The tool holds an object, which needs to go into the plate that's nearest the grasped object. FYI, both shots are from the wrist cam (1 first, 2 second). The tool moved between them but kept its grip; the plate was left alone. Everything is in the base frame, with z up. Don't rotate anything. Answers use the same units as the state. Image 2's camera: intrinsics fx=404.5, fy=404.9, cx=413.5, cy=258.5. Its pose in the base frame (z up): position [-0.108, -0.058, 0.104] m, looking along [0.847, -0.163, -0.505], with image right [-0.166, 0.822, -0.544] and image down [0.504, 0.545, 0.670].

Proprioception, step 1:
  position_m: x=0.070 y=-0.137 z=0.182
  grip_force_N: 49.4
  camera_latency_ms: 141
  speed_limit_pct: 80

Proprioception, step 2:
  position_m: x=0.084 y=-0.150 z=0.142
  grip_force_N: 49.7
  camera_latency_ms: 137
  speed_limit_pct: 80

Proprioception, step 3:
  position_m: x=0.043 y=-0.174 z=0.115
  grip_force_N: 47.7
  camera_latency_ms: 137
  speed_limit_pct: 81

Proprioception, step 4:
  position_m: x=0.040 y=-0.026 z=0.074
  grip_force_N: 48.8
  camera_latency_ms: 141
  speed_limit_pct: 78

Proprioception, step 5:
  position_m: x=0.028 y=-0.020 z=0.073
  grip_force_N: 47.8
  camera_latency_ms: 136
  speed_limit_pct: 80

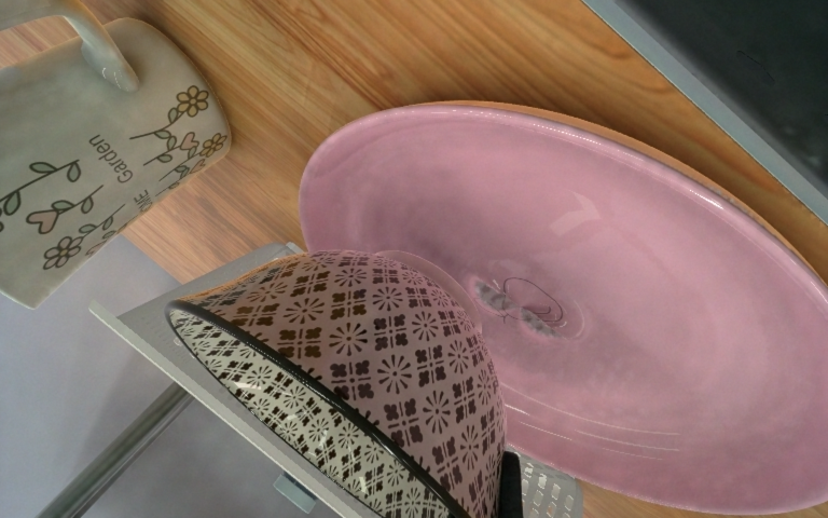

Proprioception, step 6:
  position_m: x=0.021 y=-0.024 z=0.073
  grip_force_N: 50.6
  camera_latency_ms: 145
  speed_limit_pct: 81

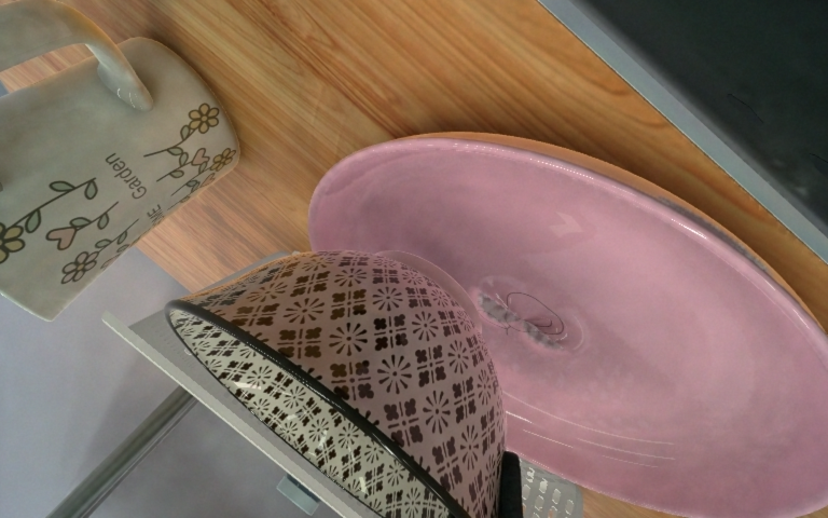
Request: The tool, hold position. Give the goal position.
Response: x=0.021 y=-0.024 z=0.073
